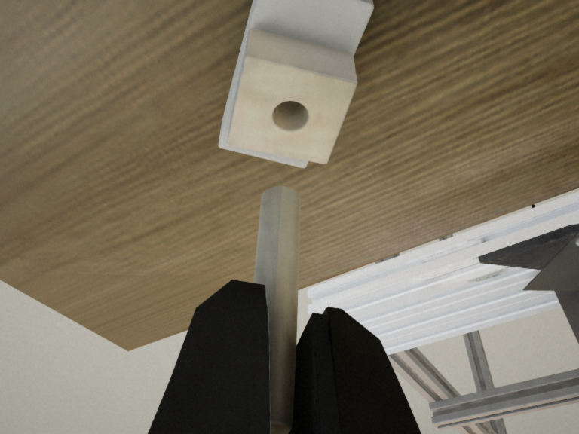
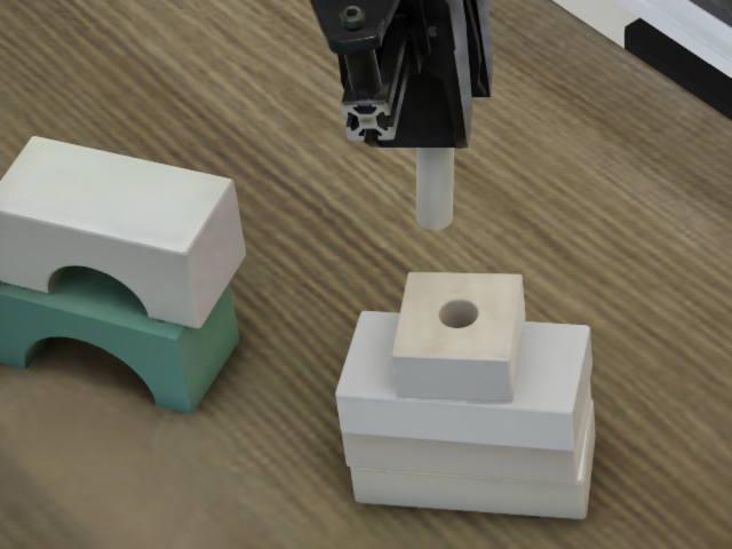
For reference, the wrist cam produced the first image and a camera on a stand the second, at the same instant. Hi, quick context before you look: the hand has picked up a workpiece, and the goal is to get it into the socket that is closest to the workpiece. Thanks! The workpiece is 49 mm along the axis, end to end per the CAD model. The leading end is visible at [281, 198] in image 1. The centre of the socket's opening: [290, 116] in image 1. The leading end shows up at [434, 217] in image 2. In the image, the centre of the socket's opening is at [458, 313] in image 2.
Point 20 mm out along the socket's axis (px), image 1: [290, 165]
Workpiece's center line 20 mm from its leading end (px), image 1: [276, 276]
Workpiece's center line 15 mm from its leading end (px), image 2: [435, 171]
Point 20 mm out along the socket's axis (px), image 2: [452, 255]
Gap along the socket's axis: 34.9 mm
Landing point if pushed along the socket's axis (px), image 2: [445, 320]
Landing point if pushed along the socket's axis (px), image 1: [283, 106]
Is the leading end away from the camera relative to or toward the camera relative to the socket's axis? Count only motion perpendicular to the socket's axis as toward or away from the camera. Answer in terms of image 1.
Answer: Toward
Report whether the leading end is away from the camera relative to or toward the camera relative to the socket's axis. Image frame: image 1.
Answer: Toward
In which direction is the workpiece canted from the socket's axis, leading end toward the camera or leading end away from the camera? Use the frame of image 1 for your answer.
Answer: Toward
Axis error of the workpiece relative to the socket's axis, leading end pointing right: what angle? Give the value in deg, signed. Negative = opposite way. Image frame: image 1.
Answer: 1.6
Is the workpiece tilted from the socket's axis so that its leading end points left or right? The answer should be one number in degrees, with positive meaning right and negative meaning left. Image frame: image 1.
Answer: 1.6
